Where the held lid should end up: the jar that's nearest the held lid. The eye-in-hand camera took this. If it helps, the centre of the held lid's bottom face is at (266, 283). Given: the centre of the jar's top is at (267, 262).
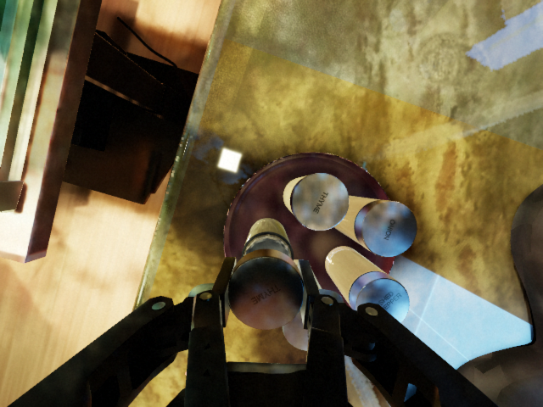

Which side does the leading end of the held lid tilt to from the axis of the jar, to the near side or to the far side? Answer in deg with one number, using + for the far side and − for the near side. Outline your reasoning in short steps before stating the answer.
If it were straight, the held lid would be seen about 25° from end-on
It's seen about 26° from end-on
Its tail end leans 26 - 25 = 1° to the far side, so its leading end points to the near side
Answer: -1
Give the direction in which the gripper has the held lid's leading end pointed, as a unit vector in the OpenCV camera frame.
[0.00, -0.10, 0.99]
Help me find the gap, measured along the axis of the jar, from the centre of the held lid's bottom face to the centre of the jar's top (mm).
35.8
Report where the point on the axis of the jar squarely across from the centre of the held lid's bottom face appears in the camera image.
(267, 283)
